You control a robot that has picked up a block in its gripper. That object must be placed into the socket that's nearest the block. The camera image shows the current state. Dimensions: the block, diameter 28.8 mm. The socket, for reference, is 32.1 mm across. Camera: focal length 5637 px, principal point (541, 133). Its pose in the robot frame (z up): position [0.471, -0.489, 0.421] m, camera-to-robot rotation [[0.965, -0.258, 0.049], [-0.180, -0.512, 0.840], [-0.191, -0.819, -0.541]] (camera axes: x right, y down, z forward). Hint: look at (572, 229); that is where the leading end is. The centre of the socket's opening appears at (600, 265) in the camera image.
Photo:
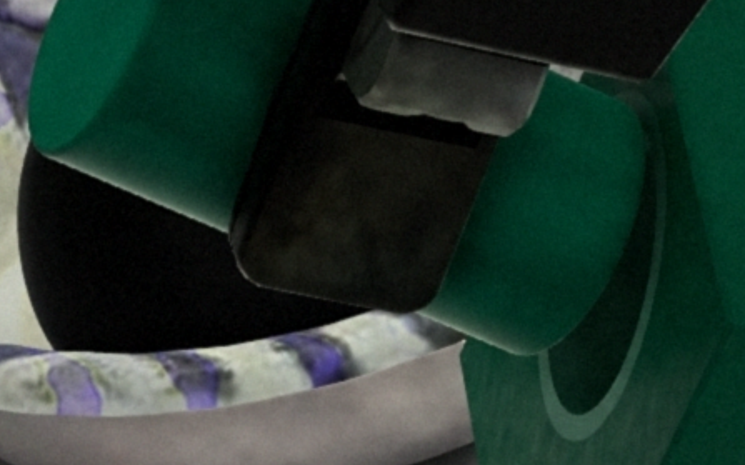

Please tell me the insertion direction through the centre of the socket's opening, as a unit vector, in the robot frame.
[0.87, 0.00, -0.49]
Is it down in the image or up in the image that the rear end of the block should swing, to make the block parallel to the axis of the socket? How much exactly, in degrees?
Down, 12°
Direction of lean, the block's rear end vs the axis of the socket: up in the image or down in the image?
Up
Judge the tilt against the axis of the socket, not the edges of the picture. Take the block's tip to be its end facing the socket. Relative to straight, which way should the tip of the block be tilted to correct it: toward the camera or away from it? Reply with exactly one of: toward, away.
toward
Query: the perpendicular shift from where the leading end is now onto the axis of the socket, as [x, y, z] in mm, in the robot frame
[-1.7, -0.2, -3.0]
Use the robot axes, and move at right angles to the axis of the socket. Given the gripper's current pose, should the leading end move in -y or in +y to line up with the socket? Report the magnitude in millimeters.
-y, 0.2 mm
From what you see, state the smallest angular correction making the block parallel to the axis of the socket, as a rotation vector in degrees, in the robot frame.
[0, -14, 0]
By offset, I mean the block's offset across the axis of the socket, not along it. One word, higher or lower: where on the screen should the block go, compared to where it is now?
lower
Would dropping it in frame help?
Yes
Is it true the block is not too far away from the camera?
Yes
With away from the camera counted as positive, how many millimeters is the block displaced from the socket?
-1.5 mm
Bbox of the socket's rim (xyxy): [547, 115, 656, 415]
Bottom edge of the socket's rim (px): (573, 414)
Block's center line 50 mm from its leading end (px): (161, 51)
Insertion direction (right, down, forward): [0.94, 0.17, 0.31]
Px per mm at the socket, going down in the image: 9.5
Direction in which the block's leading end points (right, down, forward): [0.84, 0.37, 0.40]
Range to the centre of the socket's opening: 59.6 cm
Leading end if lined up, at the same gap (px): (562, 258)
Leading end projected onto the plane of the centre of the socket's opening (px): (610, 236)
